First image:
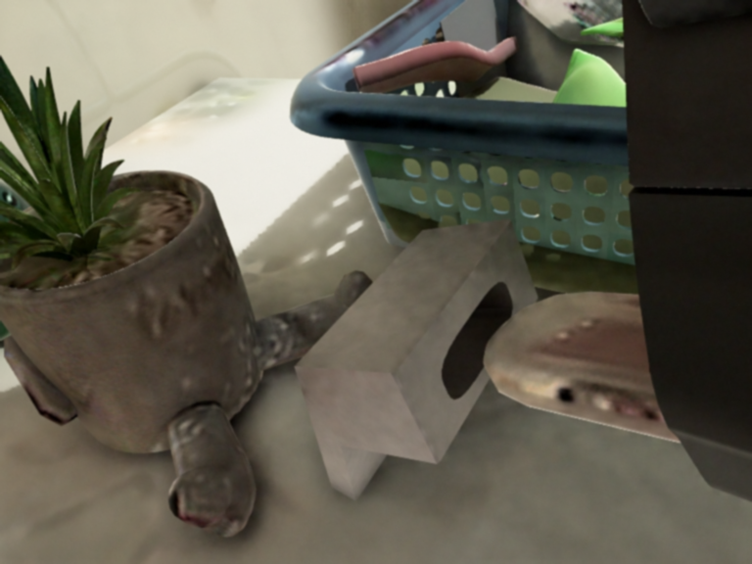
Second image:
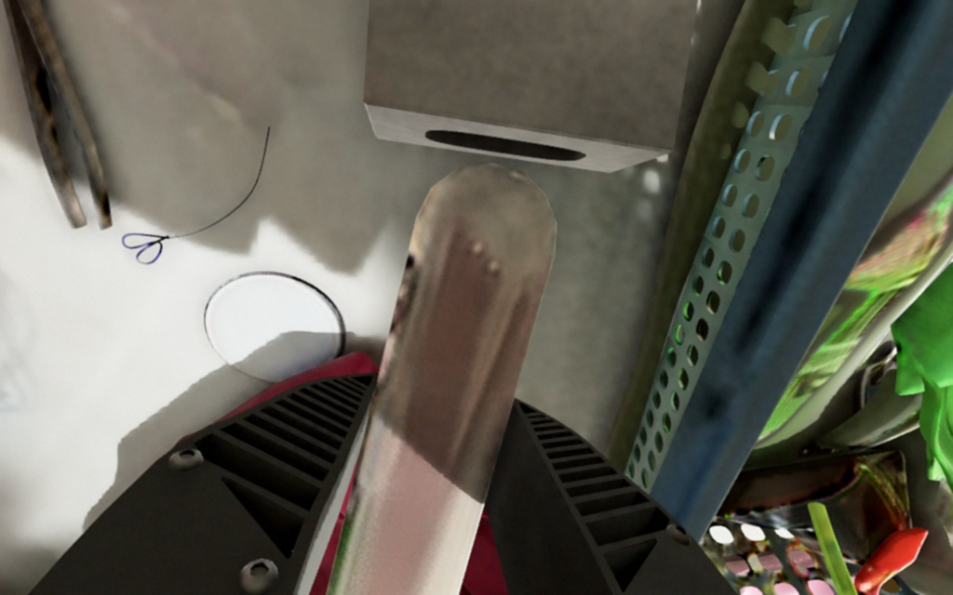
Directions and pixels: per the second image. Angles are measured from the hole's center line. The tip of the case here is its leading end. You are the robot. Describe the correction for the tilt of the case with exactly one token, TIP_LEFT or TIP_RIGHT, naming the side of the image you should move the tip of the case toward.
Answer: TIP_LEFT

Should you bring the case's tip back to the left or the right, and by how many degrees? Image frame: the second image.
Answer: The left, 9°

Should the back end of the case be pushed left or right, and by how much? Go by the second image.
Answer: Right, 9°
